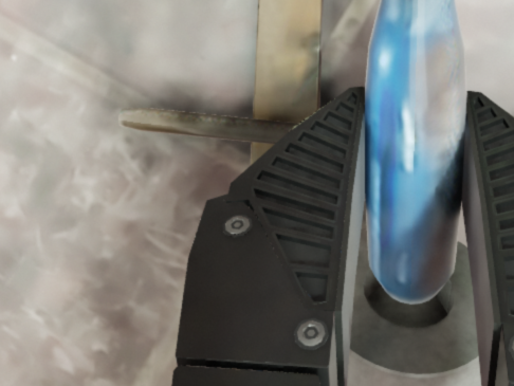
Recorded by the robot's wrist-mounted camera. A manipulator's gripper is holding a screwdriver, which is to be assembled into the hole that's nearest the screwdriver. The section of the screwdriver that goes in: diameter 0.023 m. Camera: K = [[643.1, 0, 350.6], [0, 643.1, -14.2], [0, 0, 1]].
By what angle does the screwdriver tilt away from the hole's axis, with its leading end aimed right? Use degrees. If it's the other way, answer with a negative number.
4

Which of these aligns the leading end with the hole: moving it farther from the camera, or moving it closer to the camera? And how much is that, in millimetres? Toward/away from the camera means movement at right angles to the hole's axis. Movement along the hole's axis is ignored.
3.2 mm farther

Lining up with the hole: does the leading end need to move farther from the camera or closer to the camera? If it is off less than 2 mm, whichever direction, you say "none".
Farther

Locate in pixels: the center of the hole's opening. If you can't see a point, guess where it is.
(408, 288)

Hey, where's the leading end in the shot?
(410, 284)

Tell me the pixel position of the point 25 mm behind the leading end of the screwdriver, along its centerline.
(413, 209)

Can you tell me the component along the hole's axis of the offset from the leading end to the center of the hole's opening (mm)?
5.1

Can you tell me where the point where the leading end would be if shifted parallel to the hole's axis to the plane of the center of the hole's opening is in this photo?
(408, 298)
